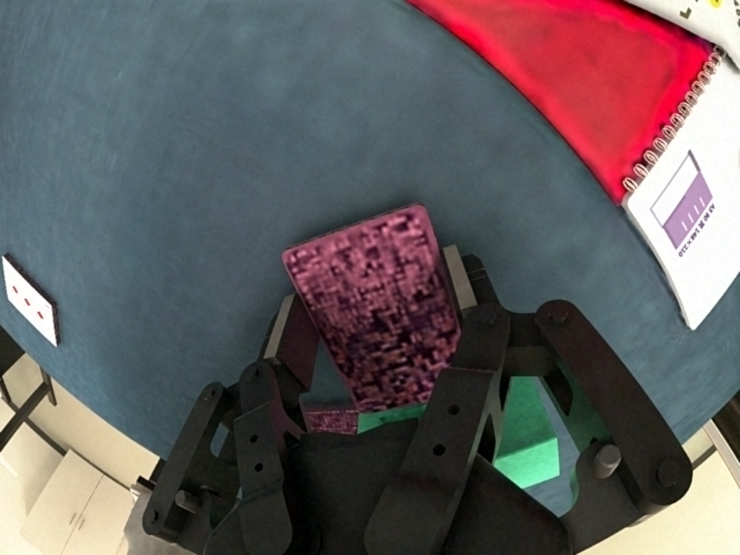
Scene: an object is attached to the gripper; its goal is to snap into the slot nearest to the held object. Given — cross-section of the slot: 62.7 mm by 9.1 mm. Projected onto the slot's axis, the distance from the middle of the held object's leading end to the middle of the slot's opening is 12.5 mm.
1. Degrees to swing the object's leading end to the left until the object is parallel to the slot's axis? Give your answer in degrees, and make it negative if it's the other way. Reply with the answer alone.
-7

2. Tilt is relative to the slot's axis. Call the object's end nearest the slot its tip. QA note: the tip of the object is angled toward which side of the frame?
Left

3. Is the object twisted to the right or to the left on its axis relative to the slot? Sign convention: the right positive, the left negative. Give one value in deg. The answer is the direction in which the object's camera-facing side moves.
-1

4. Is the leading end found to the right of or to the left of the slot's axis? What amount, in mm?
left, 4.8 mm

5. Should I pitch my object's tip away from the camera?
Yes.

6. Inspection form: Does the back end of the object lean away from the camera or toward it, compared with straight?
The back end leans 3° away from the camera.

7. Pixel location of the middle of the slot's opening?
(433, 408)

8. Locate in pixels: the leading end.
(417, 400)

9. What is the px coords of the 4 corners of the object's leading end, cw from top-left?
(363, 407), (474, 382), (476, 390), (361, 415)

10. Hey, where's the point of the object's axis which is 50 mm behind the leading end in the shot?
(384, 316)

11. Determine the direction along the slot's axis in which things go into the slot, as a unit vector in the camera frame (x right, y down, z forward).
[0.44, 0.81, 0.38]

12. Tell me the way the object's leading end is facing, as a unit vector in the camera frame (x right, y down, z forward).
[0.35, 0.88, 0.32]

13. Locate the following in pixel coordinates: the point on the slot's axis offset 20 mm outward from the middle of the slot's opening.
(420, 385)

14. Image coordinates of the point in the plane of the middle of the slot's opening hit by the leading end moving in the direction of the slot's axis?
(426, 414)
